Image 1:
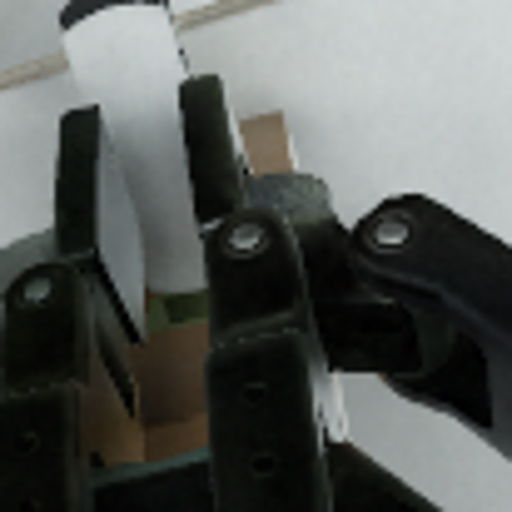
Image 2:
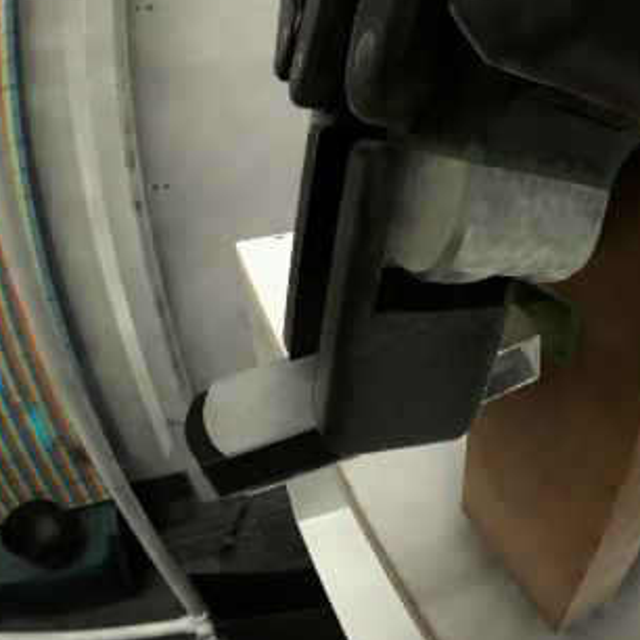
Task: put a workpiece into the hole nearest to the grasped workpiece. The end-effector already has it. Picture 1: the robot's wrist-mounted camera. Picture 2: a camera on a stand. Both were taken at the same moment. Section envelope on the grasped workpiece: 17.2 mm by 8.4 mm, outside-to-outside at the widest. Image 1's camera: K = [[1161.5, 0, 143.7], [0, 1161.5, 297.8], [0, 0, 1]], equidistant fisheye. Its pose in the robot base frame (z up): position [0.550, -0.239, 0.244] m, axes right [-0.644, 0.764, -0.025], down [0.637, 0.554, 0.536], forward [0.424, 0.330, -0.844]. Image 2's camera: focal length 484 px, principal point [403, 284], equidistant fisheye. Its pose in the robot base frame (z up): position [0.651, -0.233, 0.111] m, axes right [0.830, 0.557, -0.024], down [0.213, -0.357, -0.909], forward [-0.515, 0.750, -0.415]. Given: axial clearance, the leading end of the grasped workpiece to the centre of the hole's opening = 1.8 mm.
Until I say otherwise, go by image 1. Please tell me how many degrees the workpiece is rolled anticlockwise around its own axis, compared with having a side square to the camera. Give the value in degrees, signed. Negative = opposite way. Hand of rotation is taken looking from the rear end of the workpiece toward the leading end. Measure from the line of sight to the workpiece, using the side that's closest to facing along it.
-8

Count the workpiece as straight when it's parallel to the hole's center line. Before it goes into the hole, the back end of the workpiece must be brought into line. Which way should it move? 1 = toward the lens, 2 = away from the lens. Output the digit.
1

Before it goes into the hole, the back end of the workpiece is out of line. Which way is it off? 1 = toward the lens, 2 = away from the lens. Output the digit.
2

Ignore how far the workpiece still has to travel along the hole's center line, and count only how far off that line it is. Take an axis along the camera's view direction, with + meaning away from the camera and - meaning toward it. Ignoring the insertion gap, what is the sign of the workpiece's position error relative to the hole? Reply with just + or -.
+

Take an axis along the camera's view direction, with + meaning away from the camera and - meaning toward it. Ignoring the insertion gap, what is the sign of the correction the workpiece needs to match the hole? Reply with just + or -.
-
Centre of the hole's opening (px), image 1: [210, 300]
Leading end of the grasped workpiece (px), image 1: [203, 287]
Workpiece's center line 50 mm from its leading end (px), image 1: [116, 17]
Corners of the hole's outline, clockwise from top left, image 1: [161, 298], [259, 273], [262, 302], [160, 328]
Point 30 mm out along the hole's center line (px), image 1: [160, 151]
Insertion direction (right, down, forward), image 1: [0.30, 0.81, 0.51]
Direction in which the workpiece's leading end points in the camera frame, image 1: [0.30, 0.87, 0.40]
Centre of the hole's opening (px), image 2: [532, 310]
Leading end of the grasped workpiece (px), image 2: [525, 323]
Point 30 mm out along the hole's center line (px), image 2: [364, 354]
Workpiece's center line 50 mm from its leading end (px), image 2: [230, 434]
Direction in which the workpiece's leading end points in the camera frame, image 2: [0.90, -0.30, 0.31]
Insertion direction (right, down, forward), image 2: [0.91, -0.19, 0.36]
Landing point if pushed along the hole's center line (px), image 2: [533, 321]
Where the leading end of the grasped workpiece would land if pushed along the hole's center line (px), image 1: [206, 296]

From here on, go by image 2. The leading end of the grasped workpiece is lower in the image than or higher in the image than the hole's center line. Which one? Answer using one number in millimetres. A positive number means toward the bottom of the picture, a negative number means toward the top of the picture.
1.8
